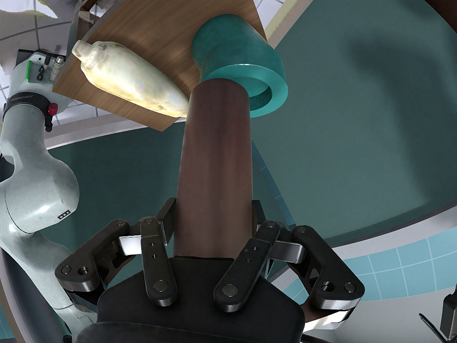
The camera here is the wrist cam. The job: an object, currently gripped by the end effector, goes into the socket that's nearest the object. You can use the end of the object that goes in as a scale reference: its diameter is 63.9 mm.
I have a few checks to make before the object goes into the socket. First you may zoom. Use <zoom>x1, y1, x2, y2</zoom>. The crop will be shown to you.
<zoom>110, 20, 370, 280</zoom>
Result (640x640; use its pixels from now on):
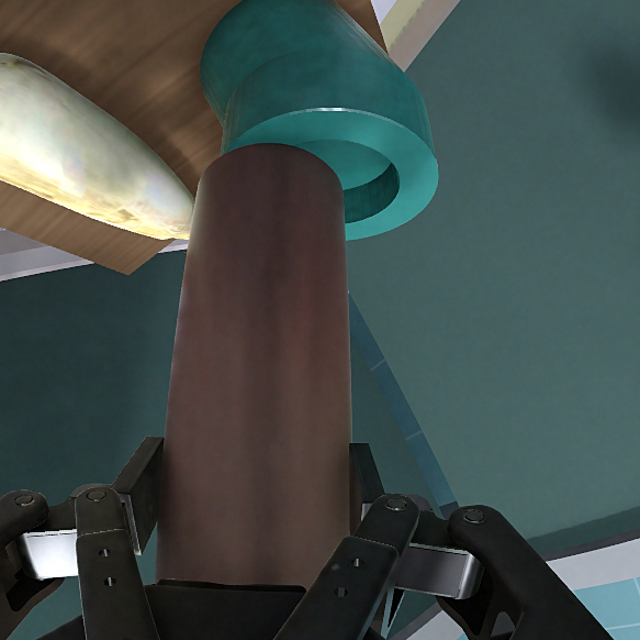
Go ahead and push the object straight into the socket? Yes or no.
No. Tilt the object's rear end 6 degrees farther from the camera, pivoting on its leading end. Shift the object 25.8 mm right and 2.3 mm farther from the camera. Then push it straight in.
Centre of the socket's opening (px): [328, 187]
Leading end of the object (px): [270, 192]
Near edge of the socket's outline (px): [332, 139]
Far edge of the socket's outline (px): [324, 225]
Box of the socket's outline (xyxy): [256, 139, 399, 225]
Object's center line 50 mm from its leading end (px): [265, 287]
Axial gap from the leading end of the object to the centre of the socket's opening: 4.9 mm
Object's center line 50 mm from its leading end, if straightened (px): [266, 293]
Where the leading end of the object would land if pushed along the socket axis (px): [270, 183]
